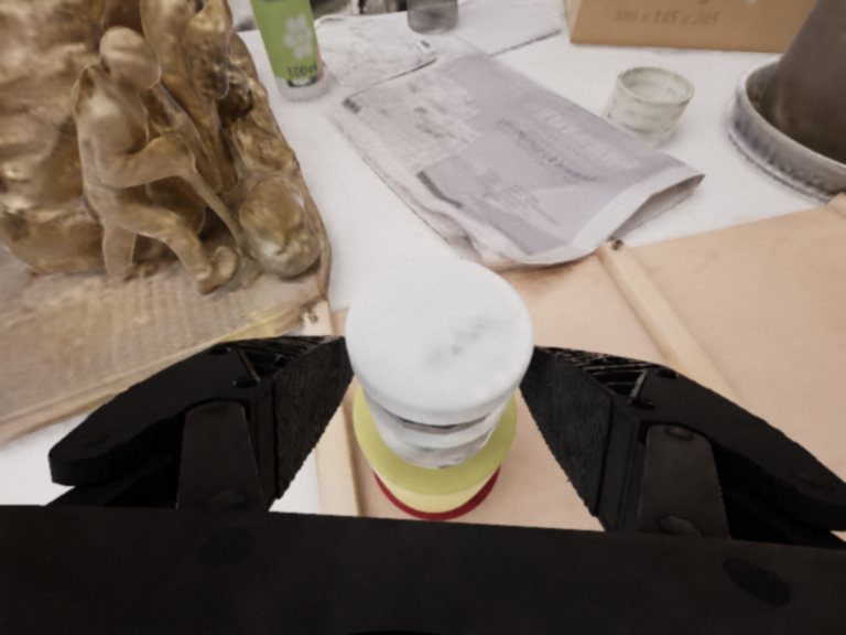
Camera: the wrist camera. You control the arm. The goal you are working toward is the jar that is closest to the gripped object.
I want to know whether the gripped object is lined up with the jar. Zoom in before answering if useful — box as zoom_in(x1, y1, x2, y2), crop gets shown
zoom_in(300, 200, 560, 460)
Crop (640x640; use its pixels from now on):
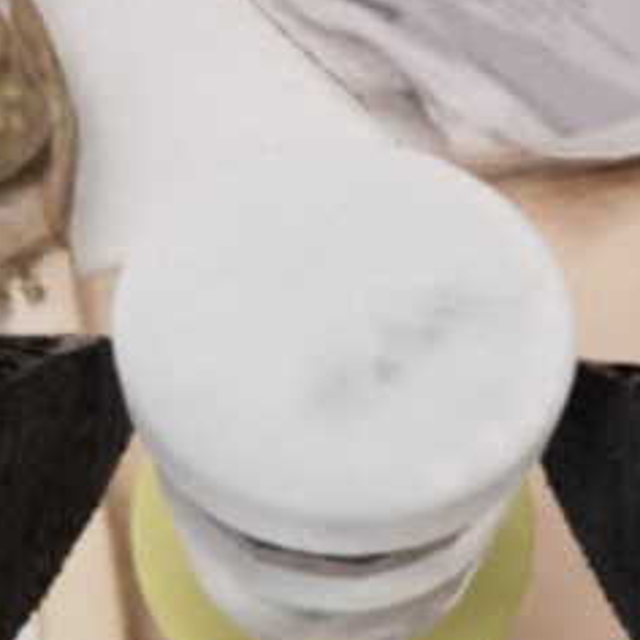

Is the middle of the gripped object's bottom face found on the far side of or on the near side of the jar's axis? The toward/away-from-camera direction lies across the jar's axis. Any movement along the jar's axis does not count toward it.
far side

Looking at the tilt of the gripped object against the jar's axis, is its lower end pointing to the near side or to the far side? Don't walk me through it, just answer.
near side

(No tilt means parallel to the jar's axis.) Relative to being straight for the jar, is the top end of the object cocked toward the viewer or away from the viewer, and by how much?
Away from the viewer, 6°

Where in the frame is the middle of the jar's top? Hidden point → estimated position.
(340, 381)

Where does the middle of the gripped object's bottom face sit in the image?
(341, 344)

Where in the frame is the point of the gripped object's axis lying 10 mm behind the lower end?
(345, 299)

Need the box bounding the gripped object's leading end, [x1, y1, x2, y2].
[120, 186, 561, 554]

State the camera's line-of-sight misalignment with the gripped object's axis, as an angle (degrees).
34

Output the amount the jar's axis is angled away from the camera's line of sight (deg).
26

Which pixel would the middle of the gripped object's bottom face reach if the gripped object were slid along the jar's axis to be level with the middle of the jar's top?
(339, 376)

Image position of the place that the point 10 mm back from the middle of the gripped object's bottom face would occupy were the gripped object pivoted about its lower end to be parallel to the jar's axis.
(343, 306)
